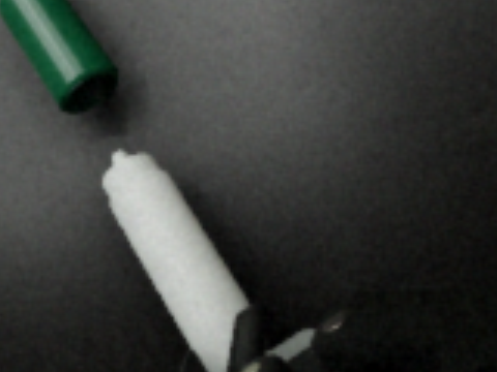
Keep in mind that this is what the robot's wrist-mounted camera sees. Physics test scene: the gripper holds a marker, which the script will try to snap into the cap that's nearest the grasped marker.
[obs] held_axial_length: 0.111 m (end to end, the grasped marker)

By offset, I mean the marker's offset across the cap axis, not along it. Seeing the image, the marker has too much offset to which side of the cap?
The left
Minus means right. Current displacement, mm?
3.3 mm
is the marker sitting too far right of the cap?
no
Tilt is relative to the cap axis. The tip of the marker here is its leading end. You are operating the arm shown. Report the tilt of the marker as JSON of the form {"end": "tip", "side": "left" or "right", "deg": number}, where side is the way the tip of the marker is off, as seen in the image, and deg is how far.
{"end": "tip", "side": "right", "deg": 3}
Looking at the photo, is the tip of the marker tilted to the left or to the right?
To the right.
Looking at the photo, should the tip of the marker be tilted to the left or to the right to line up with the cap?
To the left.
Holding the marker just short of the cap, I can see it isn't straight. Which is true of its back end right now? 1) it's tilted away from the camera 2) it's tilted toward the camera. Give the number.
2
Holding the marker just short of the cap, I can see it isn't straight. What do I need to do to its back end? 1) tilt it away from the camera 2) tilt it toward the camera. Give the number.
1
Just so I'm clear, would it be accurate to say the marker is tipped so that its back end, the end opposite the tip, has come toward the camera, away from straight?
Yes
